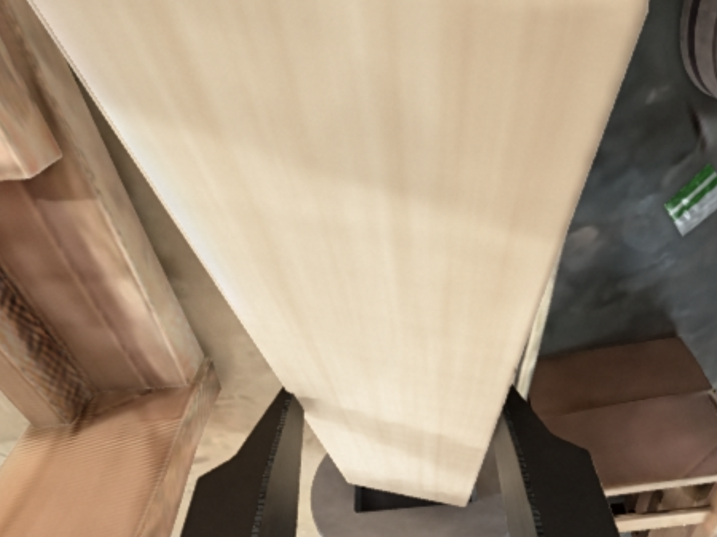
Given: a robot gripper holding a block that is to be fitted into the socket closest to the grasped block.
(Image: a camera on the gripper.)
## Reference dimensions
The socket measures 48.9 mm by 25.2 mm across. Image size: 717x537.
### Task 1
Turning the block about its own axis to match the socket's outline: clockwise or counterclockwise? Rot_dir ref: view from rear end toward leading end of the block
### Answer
Counterclockwise
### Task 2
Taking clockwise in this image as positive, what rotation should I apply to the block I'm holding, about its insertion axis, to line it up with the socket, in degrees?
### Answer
-18°
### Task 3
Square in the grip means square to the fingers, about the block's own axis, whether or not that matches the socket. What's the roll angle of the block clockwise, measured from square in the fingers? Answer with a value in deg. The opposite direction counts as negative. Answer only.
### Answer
16
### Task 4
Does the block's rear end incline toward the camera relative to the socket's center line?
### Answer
Yes
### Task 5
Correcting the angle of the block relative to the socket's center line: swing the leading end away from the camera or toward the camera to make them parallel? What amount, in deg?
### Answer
Toward, 23°
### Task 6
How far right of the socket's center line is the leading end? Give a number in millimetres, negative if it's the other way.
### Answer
-0.2
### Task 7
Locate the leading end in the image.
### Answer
(412, 466)
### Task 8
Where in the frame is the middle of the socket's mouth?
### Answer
(414, 481)
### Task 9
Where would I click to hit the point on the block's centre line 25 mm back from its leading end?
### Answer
(409, 446)
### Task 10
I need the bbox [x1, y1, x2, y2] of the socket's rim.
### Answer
[354, 453, 478, 513]
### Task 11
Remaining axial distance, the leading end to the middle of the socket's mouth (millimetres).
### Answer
9.7 mm
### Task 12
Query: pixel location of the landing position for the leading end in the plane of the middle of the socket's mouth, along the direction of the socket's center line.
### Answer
(413, 482)
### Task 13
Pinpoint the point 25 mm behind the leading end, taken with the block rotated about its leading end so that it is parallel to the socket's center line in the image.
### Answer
(408, 422)
